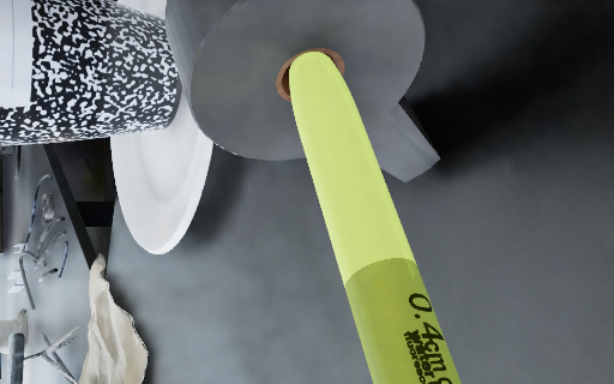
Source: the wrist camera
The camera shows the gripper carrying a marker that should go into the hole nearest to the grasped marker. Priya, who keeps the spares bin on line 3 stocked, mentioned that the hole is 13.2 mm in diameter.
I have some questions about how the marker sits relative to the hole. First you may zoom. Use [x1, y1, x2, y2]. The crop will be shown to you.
[130, 0, 470, 340]
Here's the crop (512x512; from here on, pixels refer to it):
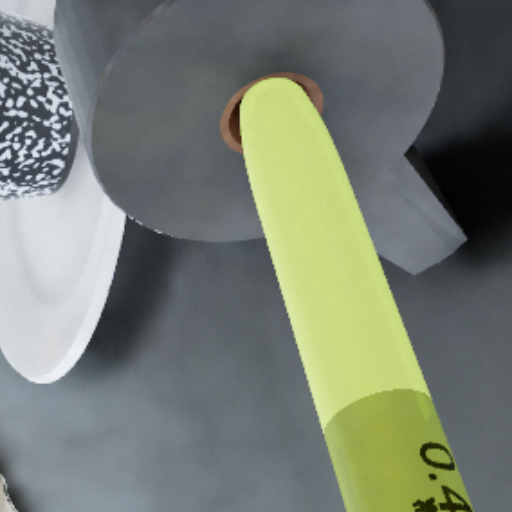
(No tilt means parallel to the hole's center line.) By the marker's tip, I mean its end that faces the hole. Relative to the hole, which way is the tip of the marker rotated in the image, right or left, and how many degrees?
Right, 5 degrees
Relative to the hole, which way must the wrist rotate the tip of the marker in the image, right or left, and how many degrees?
Left, 5 degrees
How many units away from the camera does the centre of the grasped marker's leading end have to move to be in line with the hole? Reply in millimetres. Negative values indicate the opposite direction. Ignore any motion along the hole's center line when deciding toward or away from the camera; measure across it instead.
8.0
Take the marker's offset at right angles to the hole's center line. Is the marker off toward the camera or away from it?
toward
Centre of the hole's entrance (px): (272, 115)
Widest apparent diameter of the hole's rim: 91 px
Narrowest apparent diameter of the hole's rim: 63 px
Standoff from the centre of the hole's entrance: 4.7 mm
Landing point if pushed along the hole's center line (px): (260, 76)
